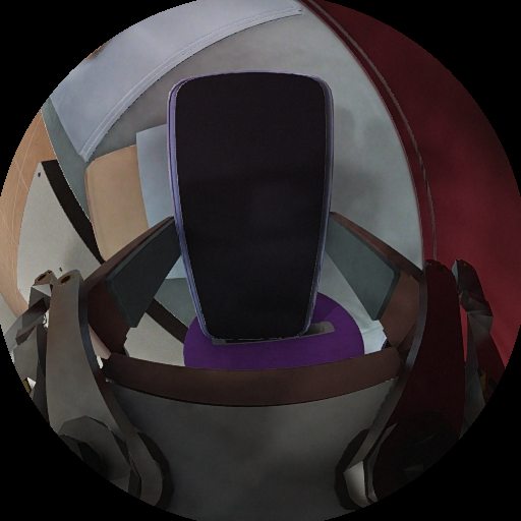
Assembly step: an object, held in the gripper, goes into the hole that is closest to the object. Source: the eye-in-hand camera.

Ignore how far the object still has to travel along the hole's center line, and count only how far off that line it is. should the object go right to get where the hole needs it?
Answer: yes

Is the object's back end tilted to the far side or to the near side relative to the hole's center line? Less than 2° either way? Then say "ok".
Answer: ok

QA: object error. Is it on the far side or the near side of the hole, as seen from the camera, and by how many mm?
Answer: Near side, 1.9 mm

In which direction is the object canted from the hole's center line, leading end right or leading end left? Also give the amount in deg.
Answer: 1° left

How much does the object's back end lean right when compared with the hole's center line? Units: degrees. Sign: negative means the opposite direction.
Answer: 1

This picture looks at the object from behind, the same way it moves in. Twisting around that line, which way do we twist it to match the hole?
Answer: Counterclockwise.

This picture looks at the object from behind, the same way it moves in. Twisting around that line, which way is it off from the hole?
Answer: Clockwise.

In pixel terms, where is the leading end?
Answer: [255, 336]

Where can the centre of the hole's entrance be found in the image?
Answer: [275, 334]

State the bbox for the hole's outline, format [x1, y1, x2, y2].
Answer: [222, 324, 324, 343]

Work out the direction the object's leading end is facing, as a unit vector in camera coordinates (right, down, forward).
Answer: [0.01, 0.88, 0.47]

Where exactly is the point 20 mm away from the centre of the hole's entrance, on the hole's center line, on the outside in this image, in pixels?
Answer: [275, 316]

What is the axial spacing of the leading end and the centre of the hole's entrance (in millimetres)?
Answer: 0.4

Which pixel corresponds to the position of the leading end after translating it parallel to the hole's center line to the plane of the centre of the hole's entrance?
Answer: [255, 336]

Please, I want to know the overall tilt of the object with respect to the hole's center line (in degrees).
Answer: 1
